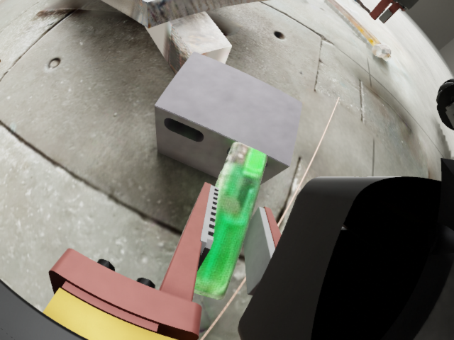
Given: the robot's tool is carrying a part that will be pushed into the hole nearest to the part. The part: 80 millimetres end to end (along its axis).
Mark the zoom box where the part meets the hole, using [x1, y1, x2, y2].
[120, 70, 360, 310]
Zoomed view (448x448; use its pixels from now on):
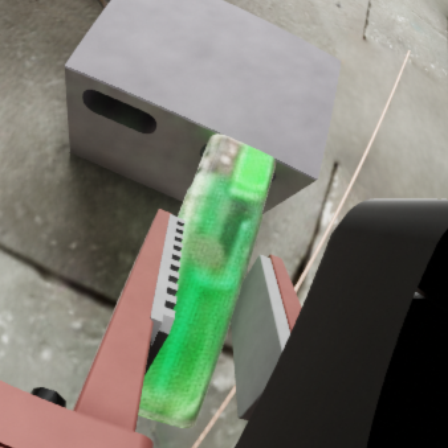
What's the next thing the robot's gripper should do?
Shift the part 9.4 mm away from the viewer. Then slide it straight in.
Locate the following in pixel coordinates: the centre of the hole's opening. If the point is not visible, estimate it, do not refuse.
[237, 165]
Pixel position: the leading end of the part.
[242, 152]
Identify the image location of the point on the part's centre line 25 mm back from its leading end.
[217, 226]
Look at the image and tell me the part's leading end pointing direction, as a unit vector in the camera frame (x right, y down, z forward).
[0.32, -0.87, 0.38]
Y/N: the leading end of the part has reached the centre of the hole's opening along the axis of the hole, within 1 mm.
yes
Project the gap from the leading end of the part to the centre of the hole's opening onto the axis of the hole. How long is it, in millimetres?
0.2 mm
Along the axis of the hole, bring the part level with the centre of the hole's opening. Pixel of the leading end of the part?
[242, 151]
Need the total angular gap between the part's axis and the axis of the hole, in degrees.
1
